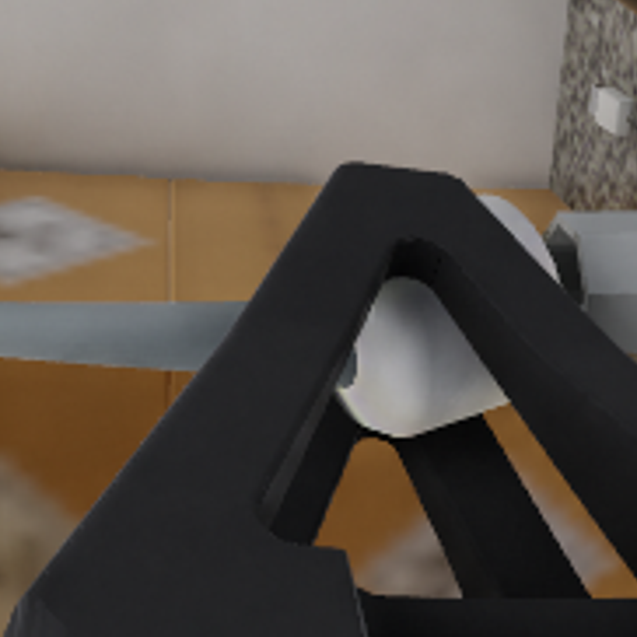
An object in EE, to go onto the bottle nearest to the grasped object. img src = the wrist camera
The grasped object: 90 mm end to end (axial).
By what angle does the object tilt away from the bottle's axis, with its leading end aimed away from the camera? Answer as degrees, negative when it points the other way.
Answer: 17

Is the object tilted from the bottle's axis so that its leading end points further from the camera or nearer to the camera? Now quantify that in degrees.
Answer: 17° further

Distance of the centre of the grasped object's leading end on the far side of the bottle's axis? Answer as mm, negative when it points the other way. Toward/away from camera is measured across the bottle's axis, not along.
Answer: 0
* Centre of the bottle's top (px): (559, 293)
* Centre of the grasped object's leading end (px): (501, 295)
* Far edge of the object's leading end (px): (449, 302)
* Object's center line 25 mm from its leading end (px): (317, 347)
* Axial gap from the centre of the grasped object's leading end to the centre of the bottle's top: 7 mm
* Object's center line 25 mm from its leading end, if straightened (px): (294, 295)
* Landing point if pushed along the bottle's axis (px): (559, 294)
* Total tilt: 22°
